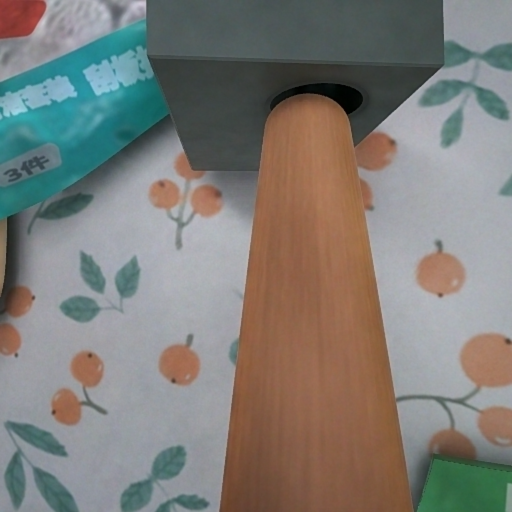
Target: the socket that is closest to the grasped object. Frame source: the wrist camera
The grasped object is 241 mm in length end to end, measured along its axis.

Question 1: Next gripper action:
Swing the grasped object's back end 37° farther from the camera, pivoting on its leading end. Shift the grasped object 2.9 mm right. Then push it straight in.
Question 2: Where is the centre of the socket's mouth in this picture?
(315, 105)
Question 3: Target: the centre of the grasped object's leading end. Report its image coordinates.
(306, 131)
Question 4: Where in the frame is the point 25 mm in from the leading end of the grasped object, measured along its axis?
(307, 184)
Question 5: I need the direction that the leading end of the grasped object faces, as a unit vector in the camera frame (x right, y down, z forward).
[0.08, -0.79, 0.61]
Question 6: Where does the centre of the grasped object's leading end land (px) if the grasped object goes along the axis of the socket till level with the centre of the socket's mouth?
(306, 105)
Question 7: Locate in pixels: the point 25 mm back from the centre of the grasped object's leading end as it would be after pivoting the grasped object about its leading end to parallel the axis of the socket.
(307, 211)
